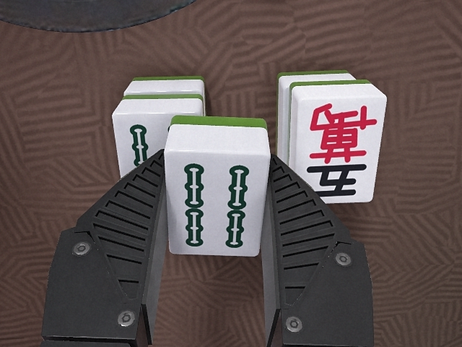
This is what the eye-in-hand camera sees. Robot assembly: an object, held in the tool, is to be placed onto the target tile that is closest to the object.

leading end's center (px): [217, 169]
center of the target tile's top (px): [160, 168]
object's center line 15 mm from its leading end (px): [216, 192]
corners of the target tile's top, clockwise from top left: [110, 112], [201, 110], [205, 217], [125, 218]
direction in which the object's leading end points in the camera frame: [0.00, -0.58, 0.81]
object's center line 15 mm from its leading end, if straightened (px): [217, 187]
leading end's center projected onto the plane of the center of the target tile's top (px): [217, 163]
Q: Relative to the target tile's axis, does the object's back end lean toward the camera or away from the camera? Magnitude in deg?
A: away, 9°
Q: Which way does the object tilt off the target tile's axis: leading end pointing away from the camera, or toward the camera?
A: toward
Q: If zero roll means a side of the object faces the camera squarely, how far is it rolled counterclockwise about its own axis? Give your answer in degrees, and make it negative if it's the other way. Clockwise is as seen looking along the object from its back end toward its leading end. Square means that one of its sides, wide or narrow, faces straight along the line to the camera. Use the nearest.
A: +1
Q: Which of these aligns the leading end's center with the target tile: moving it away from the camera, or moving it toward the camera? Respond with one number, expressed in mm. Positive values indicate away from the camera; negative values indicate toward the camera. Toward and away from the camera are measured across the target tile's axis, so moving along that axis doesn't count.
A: +5.8
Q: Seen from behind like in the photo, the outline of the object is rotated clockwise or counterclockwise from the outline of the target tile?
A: clockwise
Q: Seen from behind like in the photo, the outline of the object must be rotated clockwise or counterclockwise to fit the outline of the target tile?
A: counterclockwise
